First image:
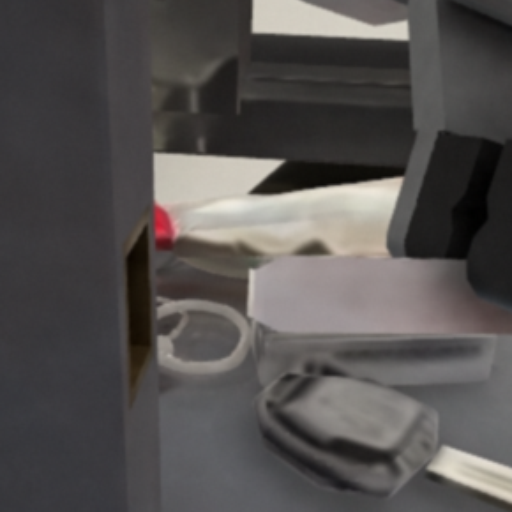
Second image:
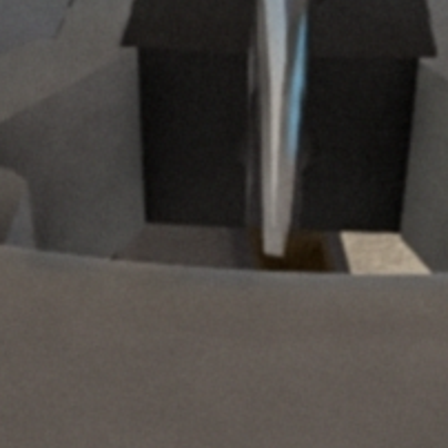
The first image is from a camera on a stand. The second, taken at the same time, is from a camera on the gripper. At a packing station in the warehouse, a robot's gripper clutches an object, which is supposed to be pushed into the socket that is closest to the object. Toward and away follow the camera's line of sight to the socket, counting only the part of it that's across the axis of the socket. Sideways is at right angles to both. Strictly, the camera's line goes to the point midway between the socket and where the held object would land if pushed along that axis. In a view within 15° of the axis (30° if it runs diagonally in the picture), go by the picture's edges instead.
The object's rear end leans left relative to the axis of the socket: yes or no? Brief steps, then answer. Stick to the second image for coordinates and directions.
Leading end at (277, 237)
30 mm back along its center line: (283, 52)
If it were straight, that would be at (410, 78)
The difference has a component of 111.6 px left
At about 10.74 px/mm, that's 111.6 / 10.74 = 10.4 mm
Its rear end leans asin(10.4 / 30) = 20° that way, so its leading end points right
So: yes
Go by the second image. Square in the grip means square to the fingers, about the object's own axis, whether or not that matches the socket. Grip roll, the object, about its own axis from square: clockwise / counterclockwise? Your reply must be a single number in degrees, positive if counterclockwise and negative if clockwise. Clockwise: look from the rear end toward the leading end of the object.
-7
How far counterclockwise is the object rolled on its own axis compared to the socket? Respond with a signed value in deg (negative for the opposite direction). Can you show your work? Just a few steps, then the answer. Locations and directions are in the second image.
Across its leading end, its midline runs from (269, 236) to (286, 238)
Matched to the socket, that would run from (269, 238) to (286, 236)
So it's rolled about 21° clockwise
So: -21
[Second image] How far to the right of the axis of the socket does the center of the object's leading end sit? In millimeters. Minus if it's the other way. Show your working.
Leading end at (277, 237), socket at (299, 288)
Gap along the axis ≈ 10.1 mm
Pushed straight in, it lands at (242, 277)
Its miss has a component of 49.1 px left
Scale that way ≈ 8.38 px/mm
Offset = 49.1 / 8.38 = 5.9 mm
So: -5.9
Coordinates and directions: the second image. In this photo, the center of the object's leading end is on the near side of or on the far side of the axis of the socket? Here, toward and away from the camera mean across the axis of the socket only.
near side
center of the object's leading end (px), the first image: (250, 293)
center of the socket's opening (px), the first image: (139, 306)
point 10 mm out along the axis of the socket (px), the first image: (243, 314)
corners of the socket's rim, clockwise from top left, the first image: (147, 222), (151, 346), (131, 392), (126, 257)
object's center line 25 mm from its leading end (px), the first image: (457, 296)
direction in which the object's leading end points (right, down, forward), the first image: [-0.95, -0.01, -0.32]
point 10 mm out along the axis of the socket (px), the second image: (337, 249)
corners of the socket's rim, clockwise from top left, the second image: (256, 238), (320, 240), (344, 337), (277, 338)
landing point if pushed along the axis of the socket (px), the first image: (155, 285)
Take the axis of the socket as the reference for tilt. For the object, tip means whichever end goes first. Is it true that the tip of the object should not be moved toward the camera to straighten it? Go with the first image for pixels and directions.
Yes
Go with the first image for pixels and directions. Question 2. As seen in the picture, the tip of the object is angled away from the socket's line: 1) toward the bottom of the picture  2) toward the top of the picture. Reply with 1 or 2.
1
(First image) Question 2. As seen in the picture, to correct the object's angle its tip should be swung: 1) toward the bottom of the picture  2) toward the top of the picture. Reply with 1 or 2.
2
